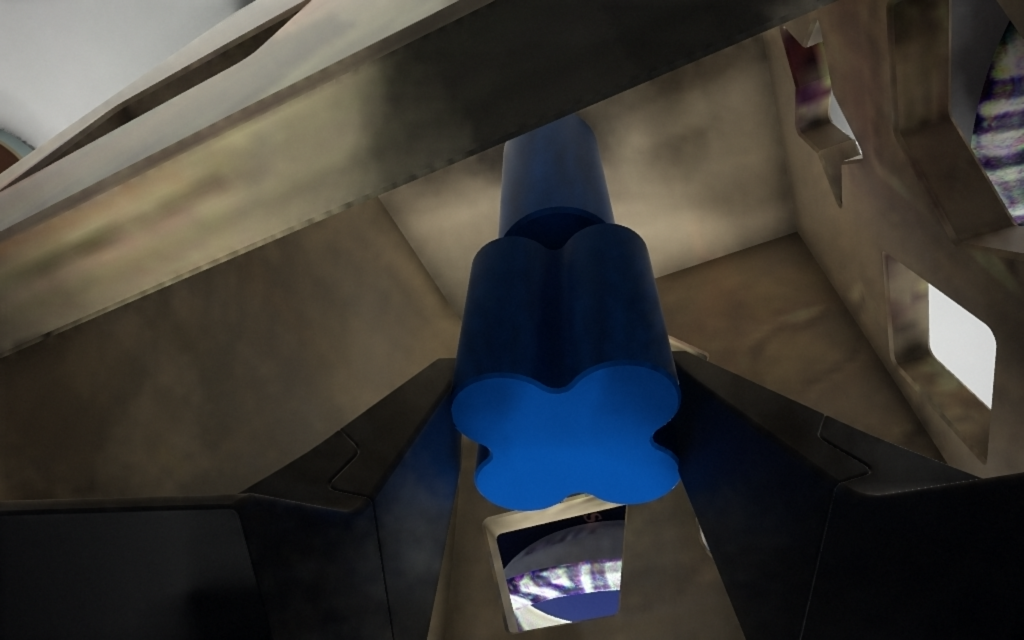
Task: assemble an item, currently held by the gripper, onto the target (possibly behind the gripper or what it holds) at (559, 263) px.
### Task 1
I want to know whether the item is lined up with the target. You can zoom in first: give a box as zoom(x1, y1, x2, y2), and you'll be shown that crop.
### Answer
zoom(410, 90, 810, 490)
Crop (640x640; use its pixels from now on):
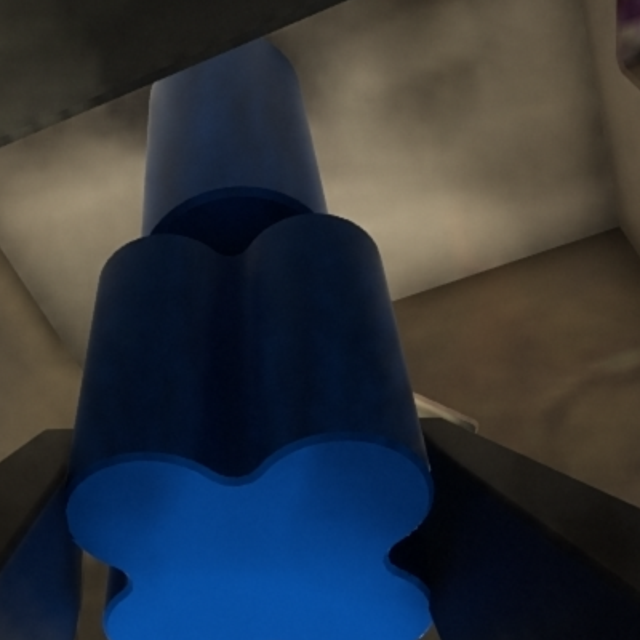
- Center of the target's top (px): [238, 278]
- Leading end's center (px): [247, 337]
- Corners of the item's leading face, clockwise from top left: [83, 241], [378, 201], [390, 421], [141, 447]
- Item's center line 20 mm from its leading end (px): [250, 441]
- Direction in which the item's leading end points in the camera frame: [0.04, -0.64, 0.77]
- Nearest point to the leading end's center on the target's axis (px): [243, 334]
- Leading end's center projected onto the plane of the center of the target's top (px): [242, 280]
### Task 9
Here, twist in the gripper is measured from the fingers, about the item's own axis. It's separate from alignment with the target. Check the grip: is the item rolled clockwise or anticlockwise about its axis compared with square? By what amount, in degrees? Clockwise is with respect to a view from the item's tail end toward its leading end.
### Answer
9 degrees anticlockwise
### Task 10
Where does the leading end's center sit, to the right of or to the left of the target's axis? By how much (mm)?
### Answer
0.5 mm right
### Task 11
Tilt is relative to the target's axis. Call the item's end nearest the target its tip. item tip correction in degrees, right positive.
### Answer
-2
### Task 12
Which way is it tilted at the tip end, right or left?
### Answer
right
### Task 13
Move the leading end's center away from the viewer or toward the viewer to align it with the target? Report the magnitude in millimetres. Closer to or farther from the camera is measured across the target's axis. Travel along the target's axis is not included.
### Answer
0.5 mm toward
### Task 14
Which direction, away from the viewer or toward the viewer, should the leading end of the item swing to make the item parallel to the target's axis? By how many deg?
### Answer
1 degree toward
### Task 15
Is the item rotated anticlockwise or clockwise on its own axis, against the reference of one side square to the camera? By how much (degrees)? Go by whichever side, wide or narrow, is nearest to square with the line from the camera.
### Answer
6 degrees anticlockwise
